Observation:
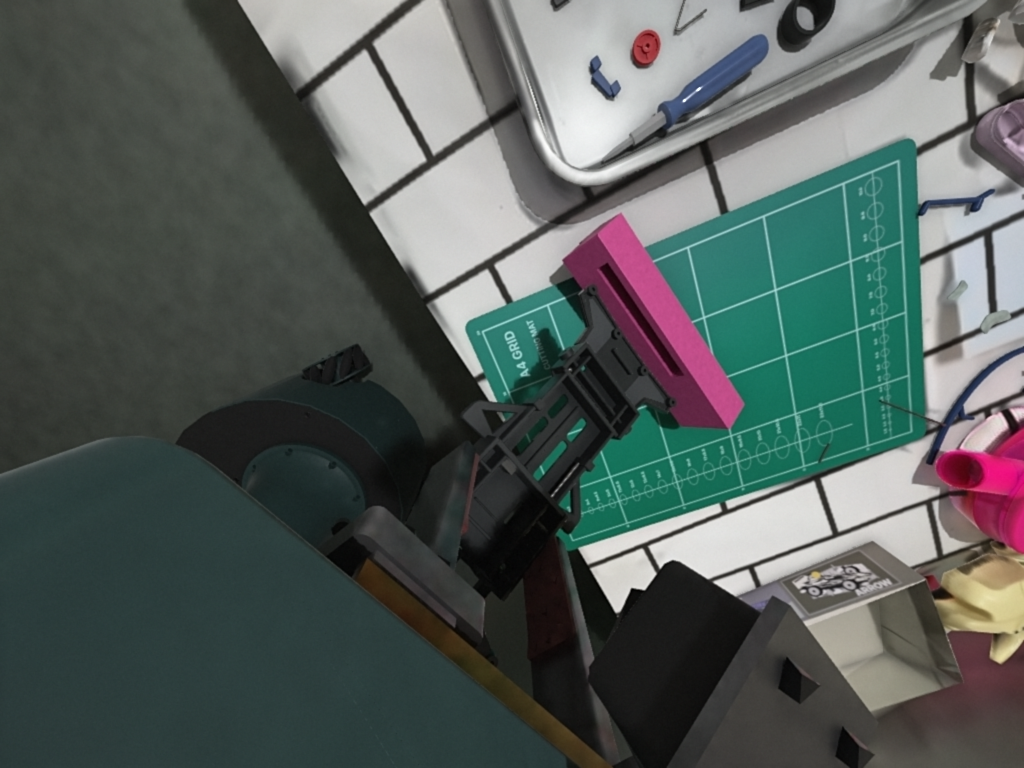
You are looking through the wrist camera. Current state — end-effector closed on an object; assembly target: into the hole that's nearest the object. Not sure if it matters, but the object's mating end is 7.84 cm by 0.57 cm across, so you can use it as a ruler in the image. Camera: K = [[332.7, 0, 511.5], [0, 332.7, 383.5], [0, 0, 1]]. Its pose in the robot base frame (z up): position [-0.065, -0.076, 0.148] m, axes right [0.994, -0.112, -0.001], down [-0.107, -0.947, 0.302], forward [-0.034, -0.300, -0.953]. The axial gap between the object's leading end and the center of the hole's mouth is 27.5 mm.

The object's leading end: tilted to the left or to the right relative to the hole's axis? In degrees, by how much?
1 deg right
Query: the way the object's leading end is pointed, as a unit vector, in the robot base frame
[0.72, 0.44, -0.53]
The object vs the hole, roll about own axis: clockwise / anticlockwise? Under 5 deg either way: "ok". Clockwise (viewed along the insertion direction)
ok
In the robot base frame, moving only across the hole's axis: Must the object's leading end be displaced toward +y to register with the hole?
no
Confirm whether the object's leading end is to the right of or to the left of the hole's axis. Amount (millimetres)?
5 mm right
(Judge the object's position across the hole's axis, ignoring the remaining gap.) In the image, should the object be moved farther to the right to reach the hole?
No
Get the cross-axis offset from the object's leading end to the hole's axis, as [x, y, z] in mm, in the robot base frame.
[-5.5, -6.1, -12.3]
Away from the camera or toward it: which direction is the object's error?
Toward the camera.
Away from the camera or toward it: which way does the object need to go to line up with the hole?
away
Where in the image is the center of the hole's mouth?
(641, 323)
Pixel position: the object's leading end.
(634, 346)
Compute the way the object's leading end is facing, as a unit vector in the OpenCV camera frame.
[0.67, -0.66, 0.35]
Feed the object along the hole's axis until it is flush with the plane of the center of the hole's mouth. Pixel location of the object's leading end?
(660, 314)
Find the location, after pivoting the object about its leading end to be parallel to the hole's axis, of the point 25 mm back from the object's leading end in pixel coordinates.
(606, 378)
